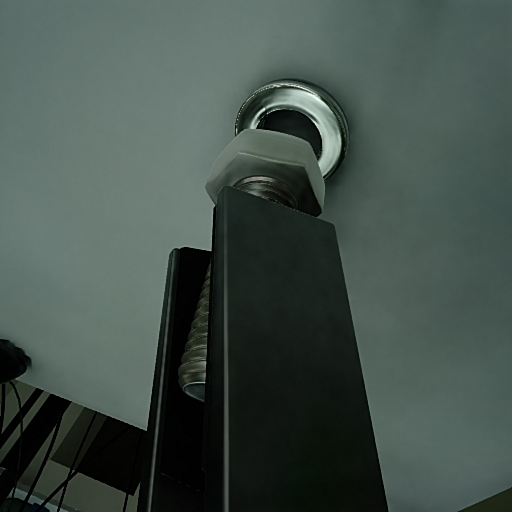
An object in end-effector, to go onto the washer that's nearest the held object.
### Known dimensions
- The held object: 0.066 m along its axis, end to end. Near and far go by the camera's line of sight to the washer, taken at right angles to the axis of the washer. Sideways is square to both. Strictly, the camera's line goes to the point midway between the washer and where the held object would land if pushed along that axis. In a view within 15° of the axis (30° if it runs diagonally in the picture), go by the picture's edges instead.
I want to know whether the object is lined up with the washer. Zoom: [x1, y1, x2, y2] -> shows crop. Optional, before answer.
[180, 10, 410, 240]
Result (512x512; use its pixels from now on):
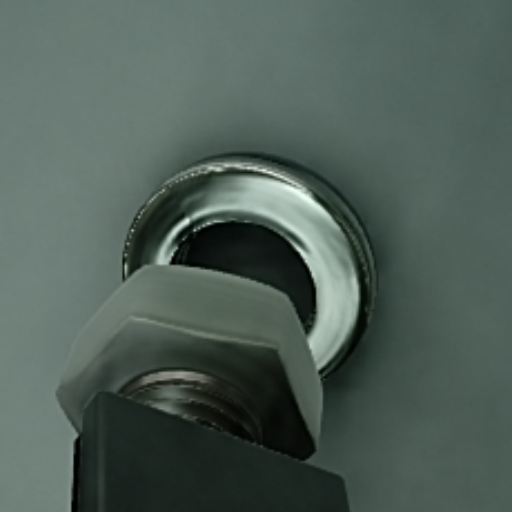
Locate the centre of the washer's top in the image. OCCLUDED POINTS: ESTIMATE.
(239, 294)
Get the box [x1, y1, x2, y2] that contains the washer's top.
[119, 163, 369, 401]
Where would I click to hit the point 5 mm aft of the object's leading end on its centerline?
(194, 388)
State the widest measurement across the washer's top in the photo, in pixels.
258 px
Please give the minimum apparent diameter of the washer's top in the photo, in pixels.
227 px
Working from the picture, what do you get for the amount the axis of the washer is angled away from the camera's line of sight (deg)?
32°
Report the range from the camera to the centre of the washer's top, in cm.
13.1 cm
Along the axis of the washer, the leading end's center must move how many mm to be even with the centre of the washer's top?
15.5 mm
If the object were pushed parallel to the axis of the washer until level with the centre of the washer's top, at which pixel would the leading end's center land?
(231, 303)
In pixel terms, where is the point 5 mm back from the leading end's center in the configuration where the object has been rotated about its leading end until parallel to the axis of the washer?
(188, 383)
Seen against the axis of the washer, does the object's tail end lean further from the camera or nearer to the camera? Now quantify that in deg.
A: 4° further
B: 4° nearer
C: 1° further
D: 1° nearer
A
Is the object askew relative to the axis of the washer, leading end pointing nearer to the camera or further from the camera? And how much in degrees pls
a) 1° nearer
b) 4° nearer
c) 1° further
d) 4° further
b
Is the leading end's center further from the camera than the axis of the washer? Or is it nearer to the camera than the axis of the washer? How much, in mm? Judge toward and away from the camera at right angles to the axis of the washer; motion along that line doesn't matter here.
Further, 2.0 mm
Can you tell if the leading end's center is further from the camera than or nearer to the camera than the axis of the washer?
Further
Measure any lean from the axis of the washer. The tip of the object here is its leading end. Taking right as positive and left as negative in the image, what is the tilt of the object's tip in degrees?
-11°
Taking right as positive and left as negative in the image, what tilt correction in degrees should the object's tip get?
11°
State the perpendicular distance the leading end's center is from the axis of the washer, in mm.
2.1 mm
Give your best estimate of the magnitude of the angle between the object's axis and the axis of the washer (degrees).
12°
